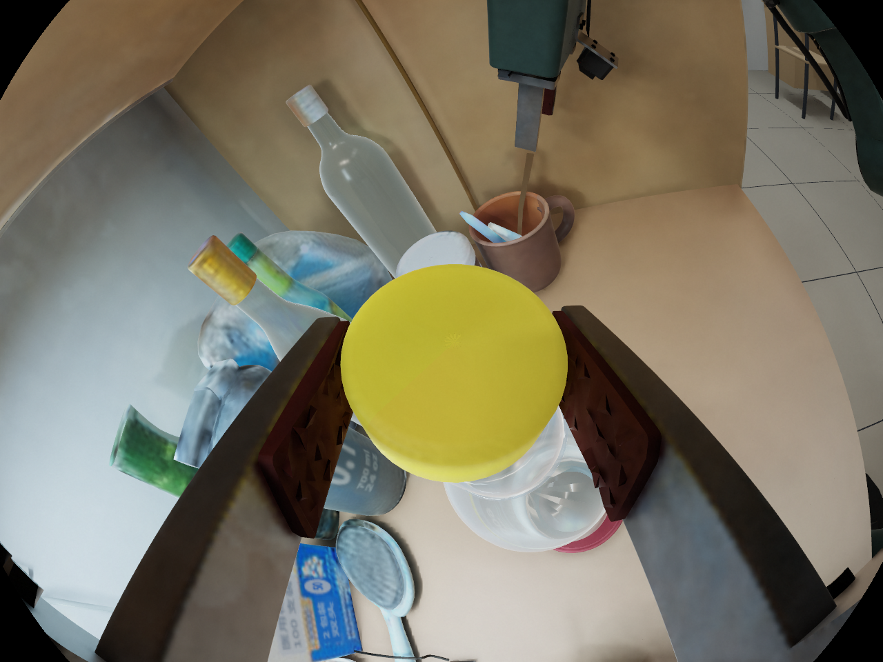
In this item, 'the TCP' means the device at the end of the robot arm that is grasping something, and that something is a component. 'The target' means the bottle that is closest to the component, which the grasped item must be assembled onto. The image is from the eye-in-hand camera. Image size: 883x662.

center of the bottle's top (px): [482, 416]
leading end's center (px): [453, 386]
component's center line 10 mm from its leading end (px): [454, 363]
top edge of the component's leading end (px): [452, 309]
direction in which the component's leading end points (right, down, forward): [0.03, 0.56, 0.83]
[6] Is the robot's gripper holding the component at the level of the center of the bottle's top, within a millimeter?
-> no
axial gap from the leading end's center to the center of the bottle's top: 17.4 mm
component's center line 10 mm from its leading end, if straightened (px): [432, 364]
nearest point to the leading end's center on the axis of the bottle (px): [455, 388]
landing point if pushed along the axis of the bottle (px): [481, 414]
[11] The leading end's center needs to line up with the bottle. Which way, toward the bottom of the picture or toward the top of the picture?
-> down
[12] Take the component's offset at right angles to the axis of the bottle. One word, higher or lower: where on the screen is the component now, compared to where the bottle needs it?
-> higher
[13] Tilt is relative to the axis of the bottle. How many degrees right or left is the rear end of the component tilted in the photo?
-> 23.5° right.
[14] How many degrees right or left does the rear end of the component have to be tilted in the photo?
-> 23.5° left.
